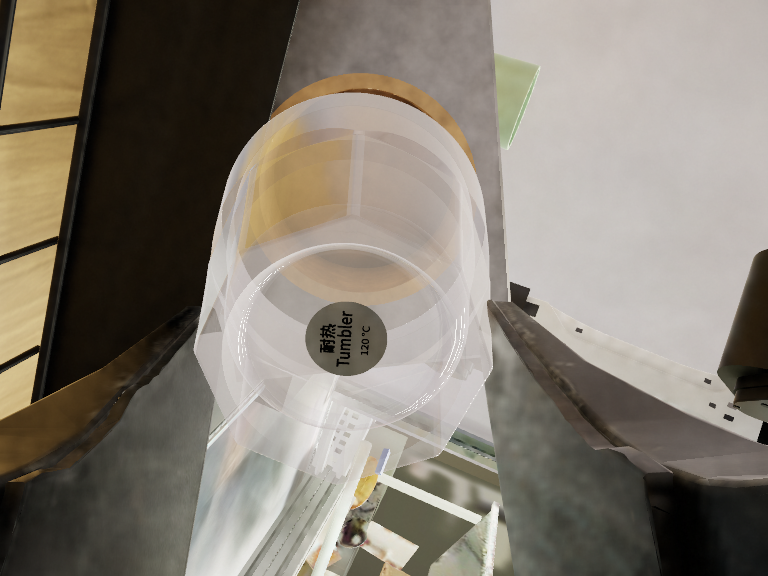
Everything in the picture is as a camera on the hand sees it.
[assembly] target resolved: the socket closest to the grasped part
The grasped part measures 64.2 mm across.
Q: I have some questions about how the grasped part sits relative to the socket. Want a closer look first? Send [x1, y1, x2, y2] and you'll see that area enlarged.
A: [130, 20, 560, 450]
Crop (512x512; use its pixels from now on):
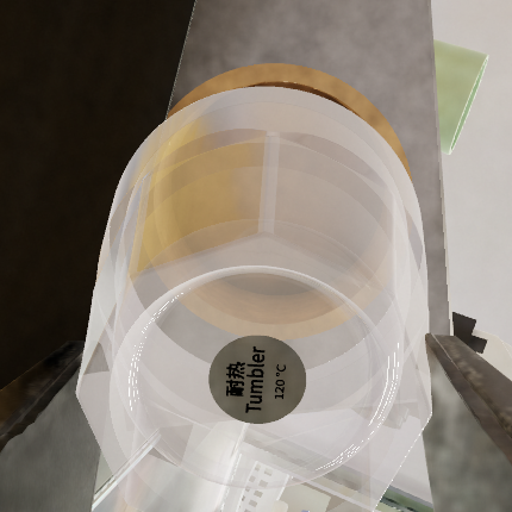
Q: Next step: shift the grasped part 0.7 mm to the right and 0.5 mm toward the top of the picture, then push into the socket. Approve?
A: No. Tilt the grasped part's tail end 7 degrees toward the top of the picture, pivoting on its leading end. Then make that move, and slide it straight in.
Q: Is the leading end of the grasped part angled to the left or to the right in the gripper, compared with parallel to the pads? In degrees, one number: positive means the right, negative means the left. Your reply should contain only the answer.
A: +1
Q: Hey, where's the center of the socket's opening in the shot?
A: (275, 206)
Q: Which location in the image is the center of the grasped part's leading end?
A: (266, 246)
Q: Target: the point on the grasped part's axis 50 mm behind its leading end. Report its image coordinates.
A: (260, 339)
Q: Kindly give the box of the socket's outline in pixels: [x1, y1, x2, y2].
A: [154, 81, 397, 324]
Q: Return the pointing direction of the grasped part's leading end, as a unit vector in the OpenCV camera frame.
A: [-0.02, -0.36, 0.93]
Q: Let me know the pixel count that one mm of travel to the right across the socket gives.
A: 3.7
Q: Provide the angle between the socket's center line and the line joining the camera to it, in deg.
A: 7 degrees
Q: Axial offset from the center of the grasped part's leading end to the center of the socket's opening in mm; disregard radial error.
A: Unclear from nearly end-on: about 48 to 74 mm. A side view would help.
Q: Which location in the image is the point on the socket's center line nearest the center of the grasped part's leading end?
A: (269, 243)
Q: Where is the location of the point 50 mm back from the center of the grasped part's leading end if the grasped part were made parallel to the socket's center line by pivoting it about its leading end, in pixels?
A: (257, 299)
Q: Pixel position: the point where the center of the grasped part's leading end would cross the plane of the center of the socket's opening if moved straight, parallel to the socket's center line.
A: (272, 208)
